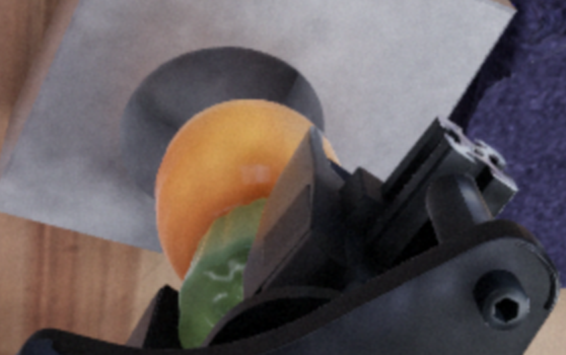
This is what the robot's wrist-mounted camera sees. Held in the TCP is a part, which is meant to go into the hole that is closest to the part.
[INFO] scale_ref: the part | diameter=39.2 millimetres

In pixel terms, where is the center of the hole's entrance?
[223, 135]
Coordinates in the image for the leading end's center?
[246, 172]
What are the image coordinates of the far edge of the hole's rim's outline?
[236, 215]
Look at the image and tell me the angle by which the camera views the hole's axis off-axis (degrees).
37°
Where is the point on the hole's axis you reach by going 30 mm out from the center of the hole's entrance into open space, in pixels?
[237, 237]
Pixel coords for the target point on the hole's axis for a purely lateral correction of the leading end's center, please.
[224, 141]
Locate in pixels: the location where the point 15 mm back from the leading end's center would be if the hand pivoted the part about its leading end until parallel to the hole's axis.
[254, 221]
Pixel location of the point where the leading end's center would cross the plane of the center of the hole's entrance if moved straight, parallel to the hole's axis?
[245, 167]
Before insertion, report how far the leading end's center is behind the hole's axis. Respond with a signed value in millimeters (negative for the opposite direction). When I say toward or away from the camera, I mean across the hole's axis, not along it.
9.3
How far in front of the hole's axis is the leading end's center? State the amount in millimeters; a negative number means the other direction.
-9.3
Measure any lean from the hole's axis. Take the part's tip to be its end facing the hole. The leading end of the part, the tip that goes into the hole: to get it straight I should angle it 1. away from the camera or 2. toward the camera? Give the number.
2
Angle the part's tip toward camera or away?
toward
